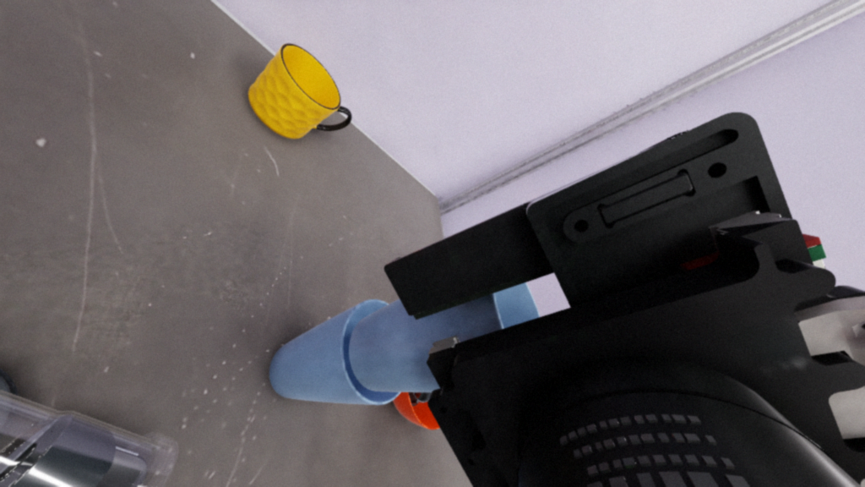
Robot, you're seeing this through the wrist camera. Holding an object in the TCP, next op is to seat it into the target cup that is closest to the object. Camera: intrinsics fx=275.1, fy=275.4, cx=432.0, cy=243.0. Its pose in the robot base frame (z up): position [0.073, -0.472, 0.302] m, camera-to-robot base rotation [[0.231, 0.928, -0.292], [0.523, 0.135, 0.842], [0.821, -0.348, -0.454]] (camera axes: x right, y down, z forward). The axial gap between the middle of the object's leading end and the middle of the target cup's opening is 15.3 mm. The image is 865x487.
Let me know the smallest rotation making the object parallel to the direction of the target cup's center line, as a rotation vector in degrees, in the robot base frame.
[-1, 1, 0]
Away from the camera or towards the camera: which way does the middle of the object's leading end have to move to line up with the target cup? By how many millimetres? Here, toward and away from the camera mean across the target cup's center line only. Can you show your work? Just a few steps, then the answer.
Leading end at [376, 351], target cup at [381, 347]
Gap along the axis ≈ 15.3 mm
Pushed straight in, it lands at [363, 354]
Its miss has a component of 19.2 px towards the camera
Scale that way ≈ 0.87 px/mm
Offset = 19.2 / 0.87 = 22.1 mm
Final answer: away, 22.1 mm
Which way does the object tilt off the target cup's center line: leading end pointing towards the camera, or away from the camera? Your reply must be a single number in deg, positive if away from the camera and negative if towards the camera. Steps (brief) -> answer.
Leading end at [376, 351]
50 mm back along its center line: [428, 338]
If it were straight, that would be at [429, 338]
The difference has a component of 0.8 px towards the camera
At about 0.8 px/mm, that's 0.8 / 0.8 = 1.0 mm
Its back end leans asin(1.0 / 50) = 1° that way, so its leading end points away from the camera
Final answer: 1
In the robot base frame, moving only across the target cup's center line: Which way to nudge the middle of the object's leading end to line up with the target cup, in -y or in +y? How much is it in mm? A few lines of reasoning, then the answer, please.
Move down in the image ≈ -1.7 mm, along [1.00, -0.02, 0.00]
Move away from the camera ≈ 22.0 mm, along [0.02, 1.00, 0.00]
y: -1.7 × -0.02 + 22.0 × 1.0 = 22.0 mm
Final answer: +y, 22.0 mm
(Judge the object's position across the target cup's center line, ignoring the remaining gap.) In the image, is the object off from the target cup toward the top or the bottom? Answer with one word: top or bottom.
bottom
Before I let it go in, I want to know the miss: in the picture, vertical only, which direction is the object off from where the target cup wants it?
Down
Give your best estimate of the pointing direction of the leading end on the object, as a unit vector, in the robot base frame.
[0.01, 0.02, -1.00]
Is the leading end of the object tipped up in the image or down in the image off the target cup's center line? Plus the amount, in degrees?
down, 1°
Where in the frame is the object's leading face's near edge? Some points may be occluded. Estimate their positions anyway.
[348, 357]
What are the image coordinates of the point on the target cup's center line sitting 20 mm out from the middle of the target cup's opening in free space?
[399, 343]
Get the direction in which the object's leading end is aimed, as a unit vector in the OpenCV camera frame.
[-0.81, 0.36, 0.47]
